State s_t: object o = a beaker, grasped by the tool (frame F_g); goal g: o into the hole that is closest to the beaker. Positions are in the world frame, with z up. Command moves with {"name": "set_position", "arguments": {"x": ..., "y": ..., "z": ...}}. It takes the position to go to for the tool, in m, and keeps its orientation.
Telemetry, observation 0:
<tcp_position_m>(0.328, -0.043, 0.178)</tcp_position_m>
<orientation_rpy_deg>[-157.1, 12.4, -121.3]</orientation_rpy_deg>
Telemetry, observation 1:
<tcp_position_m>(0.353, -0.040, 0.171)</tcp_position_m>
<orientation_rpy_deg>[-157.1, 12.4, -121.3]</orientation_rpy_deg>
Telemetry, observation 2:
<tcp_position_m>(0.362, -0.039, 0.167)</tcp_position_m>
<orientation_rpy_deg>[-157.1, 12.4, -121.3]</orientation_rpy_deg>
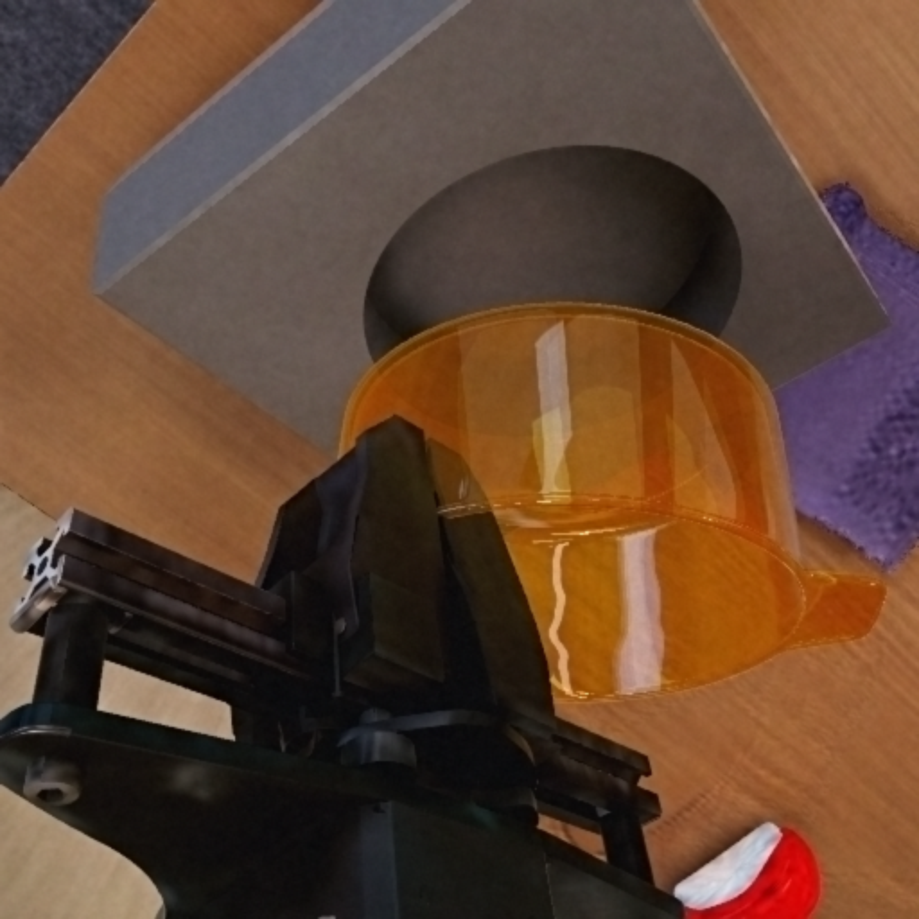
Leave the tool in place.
{"name": "set_position", "arguments": {"x": 0.362, "y": -0.039, "z": 0.167}}
